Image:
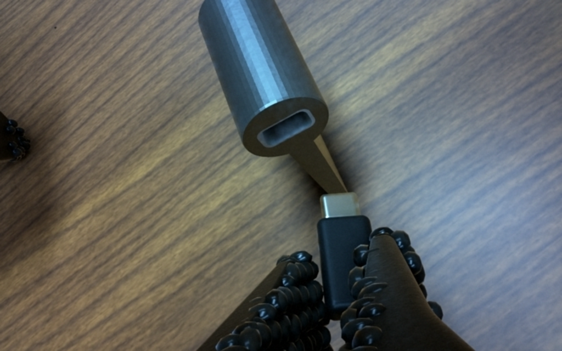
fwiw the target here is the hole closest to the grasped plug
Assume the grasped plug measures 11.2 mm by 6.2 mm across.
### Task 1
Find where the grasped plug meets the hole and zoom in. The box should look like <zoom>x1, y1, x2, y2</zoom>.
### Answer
<zoom>220, 80, 480, 340</zoom>
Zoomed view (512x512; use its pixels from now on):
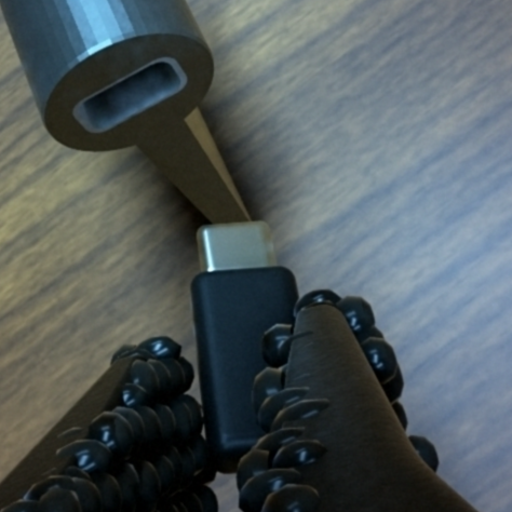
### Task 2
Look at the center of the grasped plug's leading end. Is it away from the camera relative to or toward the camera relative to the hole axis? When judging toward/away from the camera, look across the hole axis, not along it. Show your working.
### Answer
Leading end at [232, 225], hole at [130, 96]
Gap along the axis ≈ 17.8 mm
Pushed straight in, it lands at [177, 105]
Its miss has a component of 27.2 px away from the camera
Scale that way ≈ 4.71 px/mm
Offset = 27.2 / 4.71 = 5.8 mm
So: Away
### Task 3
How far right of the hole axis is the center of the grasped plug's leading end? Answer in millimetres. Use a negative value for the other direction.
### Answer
4.6
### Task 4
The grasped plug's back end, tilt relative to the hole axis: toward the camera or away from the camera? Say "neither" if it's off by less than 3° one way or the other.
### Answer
Toward
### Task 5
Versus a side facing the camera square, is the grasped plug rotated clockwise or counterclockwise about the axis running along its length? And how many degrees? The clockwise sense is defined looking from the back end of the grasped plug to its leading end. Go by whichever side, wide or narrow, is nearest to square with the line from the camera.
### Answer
Clockwise, 7°
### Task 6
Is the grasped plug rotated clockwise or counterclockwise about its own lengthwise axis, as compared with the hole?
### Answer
Clockwise
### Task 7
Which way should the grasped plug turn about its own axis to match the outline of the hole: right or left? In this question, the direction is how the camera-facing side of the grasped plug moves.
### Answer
Left
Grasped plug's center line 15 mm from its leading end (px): [249, 337]
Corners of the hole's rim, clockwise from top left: [73, 107], [165, 56], [185, 85], [97, 133]
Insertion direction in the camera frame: [-0.32, -0.80, 0.50]
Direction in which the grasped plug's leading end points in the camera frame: [-0.05, -0.74, 0.67]
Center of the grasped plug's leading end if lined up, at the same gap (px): [184, 221]
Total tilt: 19°
